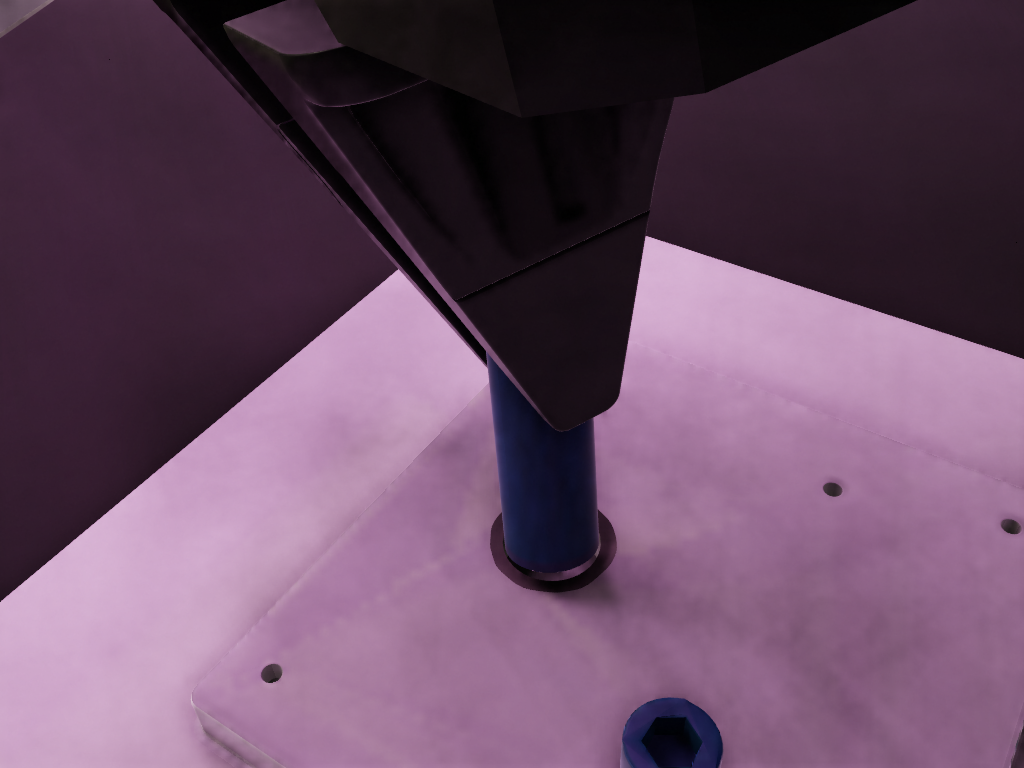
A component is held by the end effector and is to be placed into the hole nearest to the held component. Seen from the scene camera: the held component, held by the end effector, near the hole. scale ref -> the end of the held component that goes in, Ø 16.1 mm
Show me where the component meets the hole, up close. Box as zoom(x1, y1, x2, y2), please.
zoom(420, 320, 730, 630)
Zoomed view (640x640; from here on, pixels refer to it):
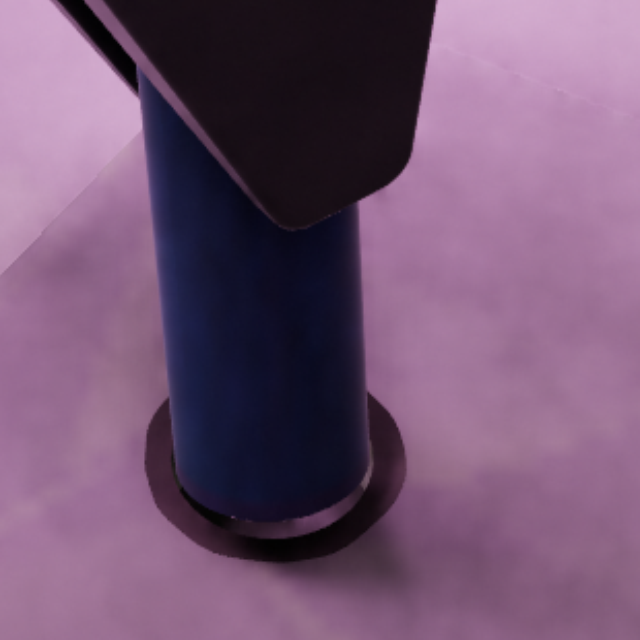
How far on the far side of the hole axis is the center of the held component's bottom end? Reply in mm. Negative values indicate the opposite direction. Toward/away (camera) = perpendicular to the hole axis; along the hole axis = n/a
-3
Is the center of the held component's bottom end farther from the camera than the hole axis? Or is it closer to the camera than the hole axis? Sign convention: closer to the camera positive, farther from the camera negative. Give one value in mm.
3
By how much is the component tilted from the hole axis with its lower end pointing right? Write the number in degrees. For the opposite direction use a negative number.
3
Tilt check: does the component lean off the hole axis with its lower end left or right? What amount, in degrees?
Right, 3°
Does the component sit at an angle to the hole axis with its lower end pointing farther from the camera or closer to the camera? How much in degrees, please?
Closer, 14°
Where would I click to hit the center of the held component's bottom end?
(272, 463)
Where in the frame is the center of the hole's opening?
(271, 455)
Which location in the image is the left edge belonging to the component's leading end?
(175, 467)
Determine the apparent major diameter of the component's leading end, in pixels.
194 px
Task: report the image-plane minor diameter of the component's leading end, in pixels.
119 px
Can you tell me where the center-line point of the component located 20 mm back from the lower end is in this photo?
(258, 258)
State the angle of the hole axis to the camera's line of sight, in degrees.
38°
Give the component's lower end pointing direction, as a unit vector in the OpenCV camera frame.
[0.08, 0.88, 0.47]
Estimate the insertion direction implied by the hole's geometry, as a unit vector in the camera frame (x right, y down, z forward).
[0.03, 0.73, 0.68]
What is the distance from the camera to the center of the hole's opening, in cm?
18.0 cm
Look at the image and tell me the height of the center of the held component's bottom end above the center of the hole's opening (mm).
3 mm
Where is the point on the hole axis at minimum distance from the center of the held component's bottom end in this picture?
(271, 435)
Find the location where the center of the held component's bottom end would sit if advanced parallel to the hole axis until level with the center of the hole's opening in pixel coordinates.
(272, 483)
